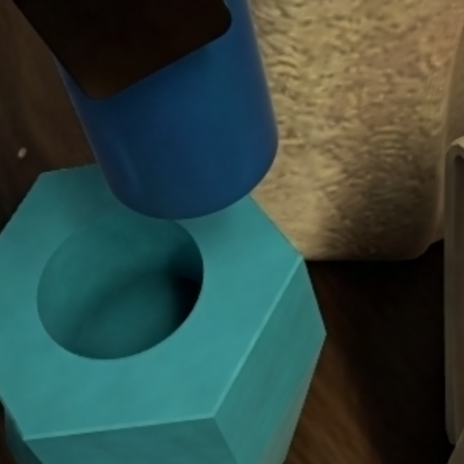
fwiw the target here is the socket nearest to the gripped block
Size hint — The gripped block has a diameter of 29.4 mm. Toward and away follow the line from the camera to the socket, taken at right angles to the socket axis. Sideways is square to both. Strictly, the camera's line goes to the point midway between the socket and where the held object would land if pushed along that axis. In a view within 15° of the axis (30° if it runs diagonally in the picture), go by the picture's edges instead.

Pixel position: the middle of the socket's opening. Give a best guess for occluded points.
(118, 282)
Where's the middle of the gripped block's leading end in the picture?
(190, 152)
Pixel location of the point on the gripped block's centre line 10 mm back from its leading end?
(176, 109)
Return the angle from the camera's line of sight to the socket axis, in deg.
37.1°
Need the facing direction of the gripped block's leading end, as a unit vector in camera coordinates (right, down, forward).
[0.24, 0.57, 0.79]
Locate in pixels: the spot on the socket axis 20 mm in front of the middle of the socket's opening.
(84, 220)
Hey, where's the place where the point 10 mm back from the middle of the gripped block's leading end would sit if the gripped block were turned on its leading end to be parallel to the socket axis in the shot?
(175, 112)
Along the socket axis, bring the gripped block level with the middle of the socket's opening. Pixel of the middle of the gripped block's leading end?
(226, 244)
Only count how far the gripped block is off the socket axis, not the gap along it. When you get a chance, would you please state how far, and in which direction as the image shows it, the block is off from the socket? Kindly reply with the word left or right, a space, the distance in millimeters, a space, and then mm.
right 21 mm
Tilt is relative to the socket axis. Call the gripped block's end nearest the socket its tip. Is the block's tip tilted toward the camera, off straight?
Yes.
